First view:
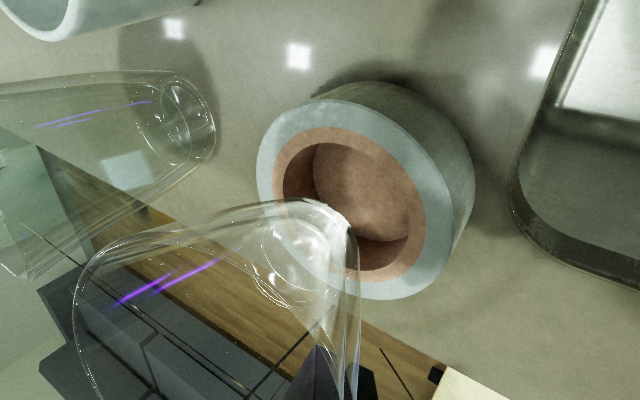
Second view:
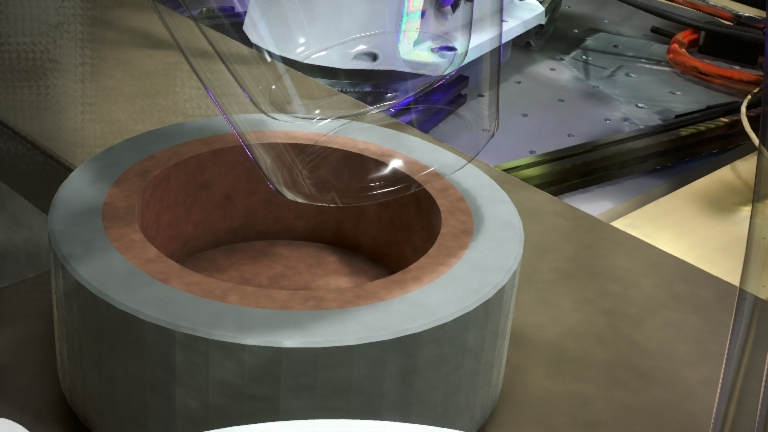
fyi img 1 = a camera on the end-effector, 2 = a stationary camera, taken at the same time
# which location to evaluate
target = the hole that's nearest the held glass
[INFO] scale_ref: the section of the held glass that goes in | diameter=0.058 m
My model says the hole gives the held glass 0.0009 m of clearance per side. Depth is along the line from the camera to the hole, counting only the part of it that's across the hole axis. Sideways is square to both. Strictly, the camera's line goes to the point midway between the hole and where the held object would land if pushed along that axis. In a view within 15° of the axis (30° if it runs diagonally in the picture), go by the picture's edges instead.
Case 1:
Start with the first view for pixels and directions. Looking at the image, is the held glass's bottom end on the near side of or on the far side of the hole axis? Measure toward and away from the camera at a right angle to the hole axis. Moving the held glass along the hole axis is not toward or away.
far side

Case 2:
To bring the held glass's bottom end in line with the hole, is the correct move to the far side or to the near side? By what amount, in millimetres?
near side, 18.1 mm

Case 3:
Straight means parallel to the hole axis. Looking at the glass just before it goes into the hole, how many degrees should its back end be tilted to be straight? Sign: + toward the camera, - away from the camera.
-18°
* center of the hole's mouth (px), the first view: (339, 211)
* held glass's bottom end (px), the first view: (306, 247)
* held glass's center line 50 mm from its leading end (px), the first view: (248, 318)
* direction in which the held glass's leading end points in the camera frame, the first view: [0.32, -0.31, 0.90]
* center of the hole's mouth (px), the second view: (290, 208)
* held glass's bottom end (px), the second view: (383, 150)
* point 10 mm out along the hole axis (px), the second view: (292, 163)
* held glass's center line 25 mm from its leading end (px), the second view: (351, 33)
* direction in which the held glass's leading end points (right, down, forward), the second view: [0.23, 0.85, 0.47]
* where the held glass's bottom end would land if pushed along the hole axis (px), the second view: (378, 202)
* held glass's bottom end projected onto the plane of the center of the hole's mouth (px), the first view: (320, 233)
